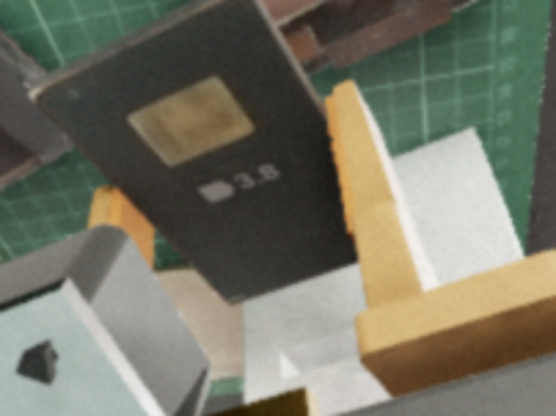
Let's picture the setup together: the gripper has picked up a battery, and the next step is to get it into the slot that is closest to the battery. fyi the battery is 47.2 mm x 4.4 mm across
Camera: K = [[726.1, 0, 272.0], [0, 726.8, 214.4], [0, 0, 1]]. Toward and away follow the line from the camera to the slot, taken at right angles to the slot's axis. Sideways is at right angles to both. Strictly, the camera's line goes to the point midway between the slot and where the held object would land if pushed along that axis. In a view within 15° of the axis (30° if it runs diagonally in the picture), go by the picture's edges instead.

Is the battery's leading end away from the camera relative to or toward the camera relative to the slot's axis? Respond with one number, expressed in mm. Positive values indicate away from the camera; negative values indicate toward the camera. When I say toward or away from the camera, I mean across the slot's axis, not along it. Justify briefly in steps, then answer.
Leading end at [312, 273], slot at [366, 338]
Gap along the axis ≈ 30.8 mm
Pushed straight in, it lands at [359, 334]
Its miss has a component of 7.4 px away from the camera
Scale that way ≈ 3.0 px/mm
Offset = 7.4 / 3.0 = 2.5 mm
Answer: +2.5
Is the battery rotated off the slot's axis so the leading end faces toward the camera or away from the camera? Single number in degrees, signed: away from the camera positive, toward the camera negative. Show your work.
If it were straight, the battery would be seen about 43° from end-on
It's seen about 43° from end-on
Its tail end leans 43 - 43 = 0°
Answer: 0
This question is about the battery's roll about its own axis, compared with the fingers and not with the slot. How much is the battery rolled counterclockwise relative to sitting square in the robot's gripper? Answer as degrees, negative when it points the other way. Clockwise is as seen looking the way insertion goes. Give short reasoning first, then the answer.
Across its leading end, its midline runs from [229, 300] to [403, 242]
Square in the fingers, that would run from [229, 302] to [403, 241]
So it's rolled about 1° clockwise
Answer: -1
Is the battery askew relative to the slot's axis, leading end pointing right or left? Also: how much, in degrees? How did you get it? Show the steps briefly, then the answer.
Leading end at [312, 273]
50 mm back along its center line: [206, 136]
If it were straight, that would be at [208, 136]
The difference has a component of 1.7 px left
At about 5.0 px/mm, that's 1.7 / 5.0 = 0.3 mm
Its tail end leans asin(0.3 / 50) = 0° that way
Answer: 0°
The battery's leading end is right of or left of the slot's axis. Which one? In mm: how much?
Left, 0.8 mm
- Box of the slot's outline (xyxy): [280, 295, 463, 379]
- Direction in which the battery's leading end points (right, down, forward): [0.46, 0.60, 0.66]
